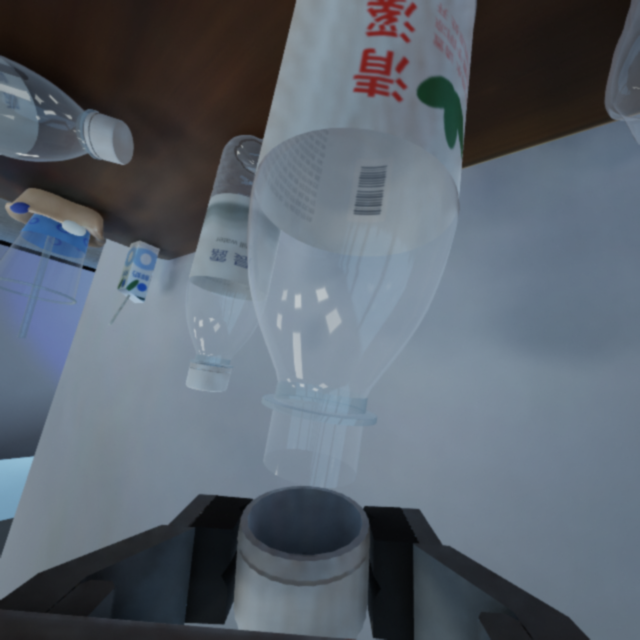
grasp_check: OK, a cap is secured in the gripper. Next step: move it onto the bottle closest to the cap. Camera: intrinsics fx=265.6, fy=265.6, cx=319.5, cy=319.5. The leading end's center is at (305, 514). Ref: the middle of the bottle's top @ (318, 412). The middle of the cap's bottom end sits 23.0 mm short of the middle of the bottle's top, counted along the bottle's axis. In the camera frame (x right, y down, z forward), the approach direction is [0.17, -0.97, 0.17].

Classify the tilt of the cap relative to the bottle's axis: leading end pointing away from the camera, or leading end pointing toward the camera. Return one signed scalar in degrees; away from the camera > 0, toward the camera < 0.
-1.2
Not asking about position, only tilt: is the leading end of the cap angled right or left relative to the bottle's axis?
Left
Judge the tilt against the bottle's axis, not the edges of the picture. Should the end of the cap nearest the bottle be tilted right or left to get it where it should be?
right
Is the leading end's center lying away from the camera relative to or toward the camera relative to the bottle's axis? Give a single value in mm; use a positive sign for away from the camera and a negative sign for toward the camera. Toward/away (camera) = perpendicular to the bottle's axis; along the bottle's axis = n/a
-7.8
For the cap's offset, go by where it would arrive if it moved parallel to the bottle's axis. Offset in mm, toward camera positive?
7.8 mm
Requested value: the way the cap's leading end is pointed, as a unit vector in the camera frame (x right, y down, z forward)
[0.05, -0.99, 0.16]
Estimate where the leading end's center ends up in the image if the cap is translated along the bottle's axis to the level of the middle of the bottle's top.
(321, 417)
